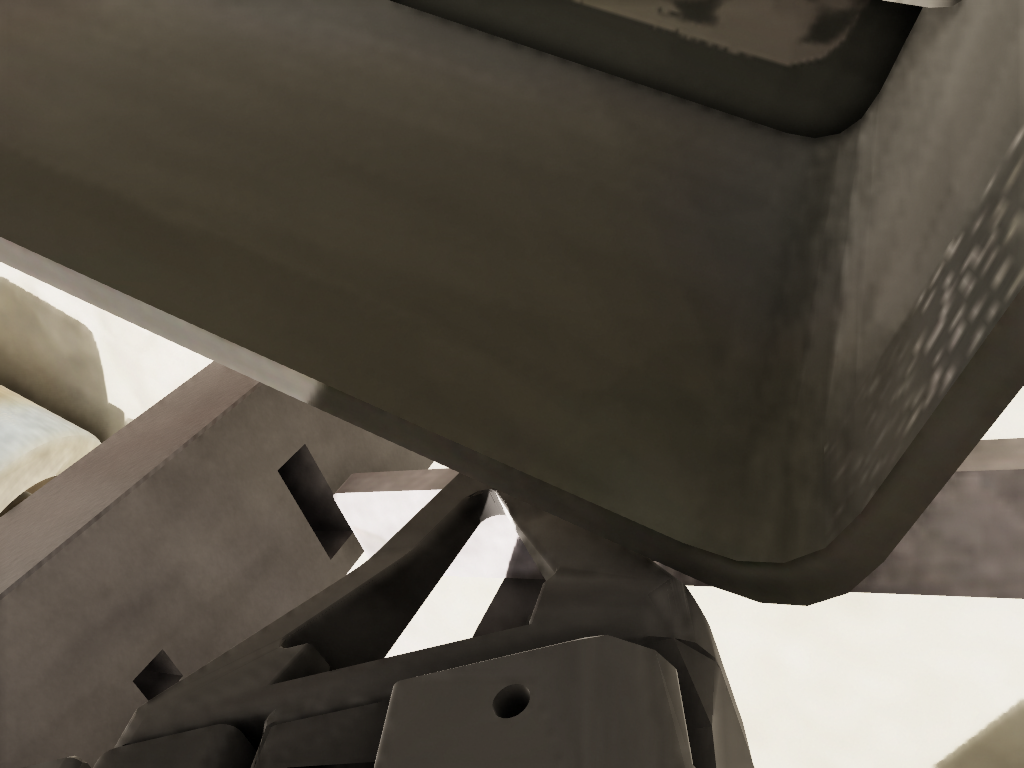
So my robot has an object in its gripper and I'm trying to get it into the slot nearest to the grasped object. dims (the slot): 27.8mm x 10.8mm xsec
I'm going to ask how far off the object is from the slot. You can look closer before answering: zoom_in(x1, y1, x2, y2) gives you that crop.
zoom_in(210, 300, 600, 690)
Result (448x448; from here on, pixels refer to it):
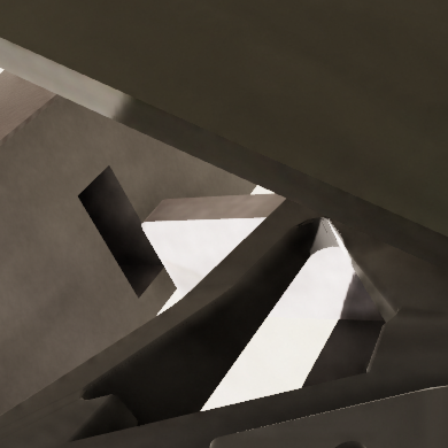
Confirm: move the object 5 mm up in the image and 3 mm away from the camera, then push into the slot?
Yes. It's already straight, so go ahead.
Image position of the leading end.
[175, 257]
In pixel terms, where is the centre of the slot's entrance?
[124, 232]
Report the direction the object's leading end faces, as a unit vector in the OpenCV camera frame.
[-0.85, 0.10, 0.52]
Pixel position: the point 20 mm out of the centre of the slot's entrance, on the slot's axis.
[195, 229]
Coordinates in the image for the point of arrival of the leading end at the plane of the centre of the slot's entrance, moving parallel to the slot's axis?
[114, 258]
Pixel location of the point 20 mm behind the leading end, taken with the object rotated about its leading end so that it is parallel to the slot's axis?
[255, 256]
